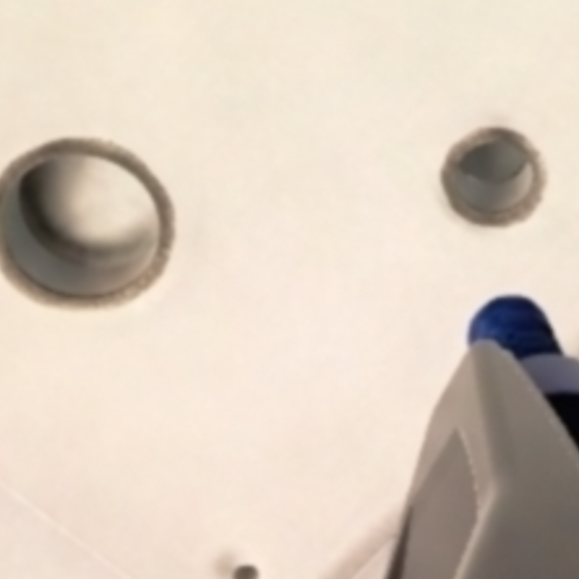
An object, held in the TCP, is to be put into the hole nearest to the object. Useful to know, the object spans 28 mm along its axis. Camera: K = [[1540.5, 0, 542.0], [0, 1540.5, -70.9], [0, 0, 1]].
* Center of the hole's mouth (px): (494, 178)
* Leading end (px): (507, 332)
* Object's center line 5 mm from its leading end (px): (515, 353)
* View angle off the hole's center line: 24 degrees
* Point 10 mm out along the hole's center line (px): (497, 213)
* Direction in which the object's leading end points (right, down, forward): [-0.17, -0.12, 0.98]
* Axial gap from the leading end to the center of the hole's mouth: 37.5 mm
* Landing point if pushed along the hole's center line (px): (493, 175)
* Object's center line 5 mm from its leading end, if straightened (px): (509, 359)
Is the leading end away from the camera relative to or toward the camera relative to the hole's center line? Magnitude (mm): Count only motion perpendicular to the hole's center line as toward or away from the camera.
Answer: Toward, 0.3 mm
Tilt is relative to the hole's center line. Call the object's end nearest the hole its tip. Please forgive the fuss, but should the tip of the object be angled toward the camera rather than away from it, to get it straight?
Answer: Yes
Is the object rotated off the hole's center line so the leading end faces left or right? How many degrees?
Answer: Left, 7 degrees
